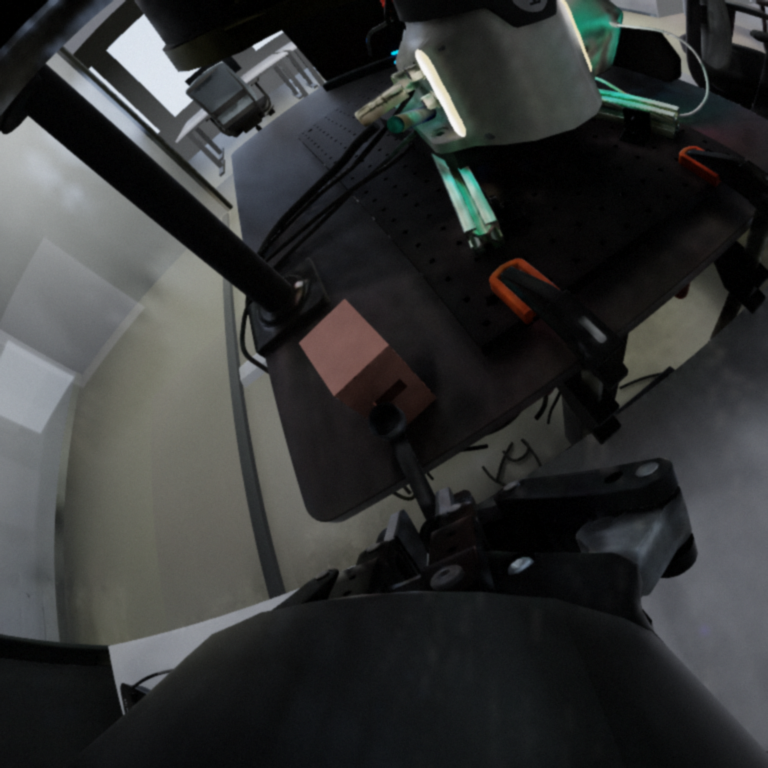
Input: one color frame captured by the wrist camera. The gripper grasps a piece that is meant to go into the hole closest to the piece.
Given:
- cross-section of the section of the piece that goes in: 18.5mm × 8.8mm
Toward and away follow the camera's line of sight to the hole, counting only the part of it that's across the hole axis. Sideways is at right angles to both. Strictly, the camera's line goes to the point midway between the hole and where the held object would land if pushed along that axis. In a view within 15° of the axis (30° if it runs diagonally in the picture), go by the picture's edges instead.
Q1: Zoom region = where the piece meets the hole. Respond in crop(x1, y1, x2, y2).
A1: crop(280, 300, 480, 500)
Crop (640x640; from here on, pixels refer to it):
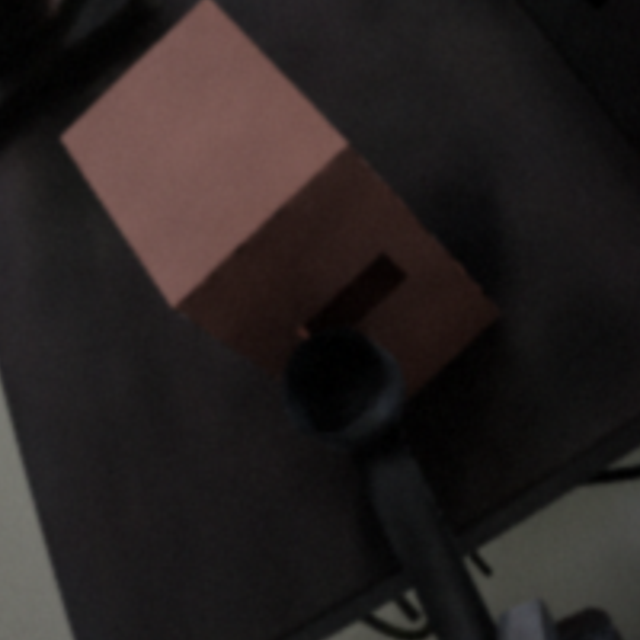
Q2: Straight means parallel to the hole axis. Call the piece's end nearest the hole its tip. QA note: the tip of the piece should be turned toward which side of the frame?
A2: Left
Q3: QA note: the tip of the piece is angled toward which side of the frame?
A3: Right
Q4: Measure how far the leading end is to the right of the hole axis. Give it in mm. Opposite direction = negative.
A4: -8.6
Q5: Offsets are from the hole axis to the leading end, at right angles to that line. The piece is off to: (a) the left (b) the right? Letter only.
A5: a
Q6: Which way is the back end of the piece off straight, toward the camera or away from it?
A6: Away from the camera, by 4°.
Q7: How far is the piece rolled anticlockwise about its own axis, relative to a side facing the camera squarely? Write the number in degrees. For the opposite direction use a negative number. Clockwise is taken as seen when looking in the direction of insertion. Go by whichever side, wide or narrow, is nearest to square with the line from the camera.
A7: 17
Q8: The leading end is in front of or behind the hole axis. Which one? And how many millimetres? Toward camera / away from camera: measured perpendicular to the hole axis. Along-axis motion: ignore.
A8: 8.1 mm in front
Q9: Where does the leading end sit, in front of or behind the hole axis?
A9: In front
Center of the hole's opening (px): [353, 303]
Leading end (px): [320, 344]
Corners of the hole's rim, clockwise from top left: [296, 332], [383, 251], [408, 276], [324, 353]
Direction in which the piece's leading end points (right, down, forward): [-0.38, -0.75, 0.54]
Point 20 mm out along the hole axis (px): [416, 380]
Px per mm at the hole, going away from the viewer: 3.3
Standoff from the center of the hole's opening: 8.0 mm
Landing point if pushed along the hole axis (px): [296, 313]
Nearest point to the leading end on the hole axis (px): [377, 333]
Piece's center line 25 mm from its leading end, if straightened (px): [402, 449]
